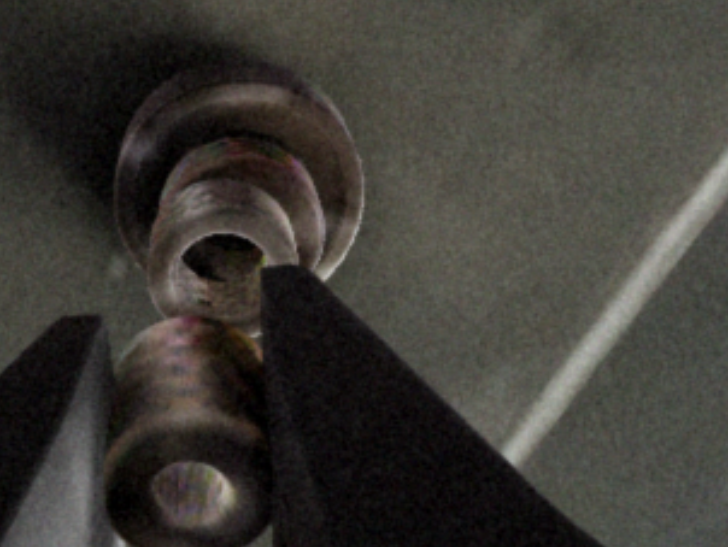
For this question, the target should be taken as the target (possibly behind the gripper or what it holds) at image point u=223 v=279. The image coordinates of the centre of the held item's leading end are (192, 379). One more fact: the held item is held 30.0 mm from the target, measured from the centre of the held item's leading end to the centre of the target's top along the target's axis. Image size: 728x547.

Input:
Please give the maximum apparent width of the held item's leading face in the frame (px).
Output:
158 px
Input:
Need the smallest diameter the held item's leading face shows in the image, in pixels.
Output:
134 px
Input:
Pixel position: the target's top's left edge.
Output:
(145, 281)
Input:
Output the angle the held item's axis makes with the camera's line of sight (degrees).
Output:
34.3 deg
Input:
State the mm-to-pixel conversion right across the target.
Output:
9.7
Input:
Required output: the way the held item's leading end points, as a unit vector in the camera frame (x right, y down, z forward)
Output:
[-0.03, -0.39, 0.92]
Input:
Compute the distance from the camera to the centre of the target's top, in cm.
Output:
10.0 cm
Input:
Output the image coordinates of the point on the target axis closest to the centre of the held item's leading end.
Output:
(233, 466)
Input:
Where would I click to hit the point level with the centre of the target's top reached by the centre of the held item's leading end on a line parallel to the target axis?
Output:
(194, 212)
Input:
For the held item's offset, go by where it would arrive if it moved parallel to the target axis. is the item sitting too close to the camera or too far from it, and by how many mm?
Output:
too close to the camera, 8 mm
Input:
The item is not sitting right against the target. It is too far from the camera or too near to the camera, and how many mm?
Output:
Too near to the camera, by 8 mm.
